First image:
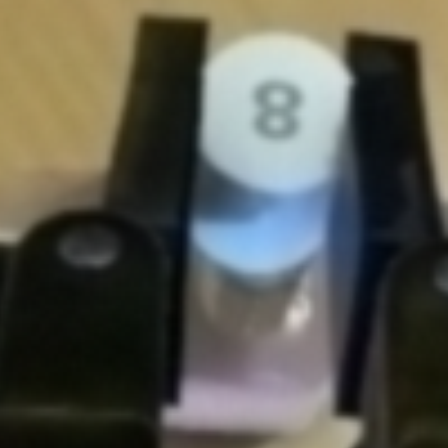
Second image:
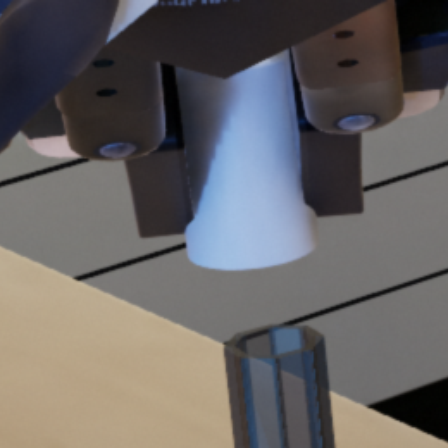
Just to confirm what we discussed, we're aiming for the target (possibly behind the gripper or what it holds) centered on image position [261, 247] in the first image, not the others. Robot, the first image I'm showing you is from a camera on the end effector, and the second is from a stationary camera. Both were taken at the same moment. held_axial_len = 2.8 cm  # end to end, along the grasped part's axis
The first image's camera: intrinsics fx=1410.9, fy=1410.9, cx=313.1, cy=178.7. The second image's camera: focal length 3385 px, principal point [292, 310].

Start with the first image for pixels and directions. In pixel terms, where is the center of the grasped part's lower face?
[258, 199]

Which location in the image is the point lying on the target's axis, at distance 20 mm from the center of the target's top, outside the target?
[273, 199]

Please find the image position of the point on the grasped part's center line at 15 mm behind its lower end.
[267, 154]

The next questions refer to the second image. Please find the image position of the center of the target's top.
[273, 341]

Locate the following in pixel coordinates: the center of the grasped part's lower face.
[253, 248]

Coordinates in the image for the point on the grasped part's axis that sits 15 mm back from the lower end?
[241, 141]

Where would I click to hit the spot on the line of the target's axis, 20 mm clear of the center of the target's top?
[258, 200]

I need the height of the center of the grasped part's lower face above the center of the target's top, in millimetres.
13

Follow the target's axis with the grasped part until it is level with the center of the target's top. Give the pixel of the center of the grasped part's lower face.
[263, 336]

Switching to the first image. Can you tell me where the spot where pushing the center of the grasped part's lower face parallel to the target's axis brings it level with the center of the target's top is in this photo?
[251, 229]

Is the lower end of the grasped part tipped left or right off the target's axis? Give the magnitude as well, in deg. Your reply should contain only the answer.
1° right

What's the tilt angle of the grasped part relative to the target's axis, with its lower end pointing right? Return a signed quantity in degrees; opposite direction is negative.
1

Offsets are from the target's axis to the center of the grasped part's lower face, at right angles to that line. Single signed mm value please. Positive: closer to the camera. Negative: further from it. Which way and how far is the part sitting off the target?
-2

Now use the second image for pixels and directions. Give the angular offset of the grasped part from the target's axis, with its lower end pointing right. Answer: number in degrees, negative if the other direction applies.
0

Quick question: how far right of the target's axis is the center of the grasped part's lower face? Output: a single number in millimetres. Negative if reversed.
-1

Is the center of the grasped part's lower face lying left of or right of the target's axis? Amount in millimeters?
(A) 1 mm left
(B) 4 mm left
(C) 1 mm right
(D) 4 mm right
A
